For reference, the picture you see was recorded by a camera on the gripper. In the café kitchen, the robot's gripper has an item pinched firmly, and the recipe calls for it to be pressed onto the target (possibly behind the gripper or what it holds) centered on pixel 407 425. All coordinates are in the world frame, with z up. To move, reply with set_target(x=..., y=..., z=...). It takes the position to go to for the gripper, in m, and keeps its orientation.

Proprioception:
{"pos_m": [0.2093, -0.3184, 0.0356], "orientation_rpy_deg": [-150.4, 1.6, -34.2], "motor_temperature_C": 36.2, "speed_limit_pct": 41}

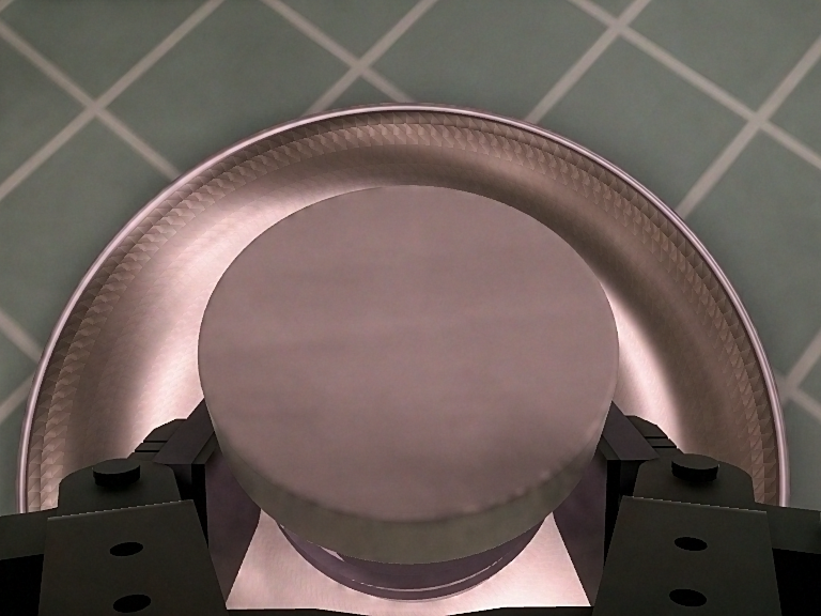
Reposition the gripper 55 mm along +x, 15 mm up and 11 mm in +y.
set_target(x=0.2643, y=-0.3074, z=0.0506)
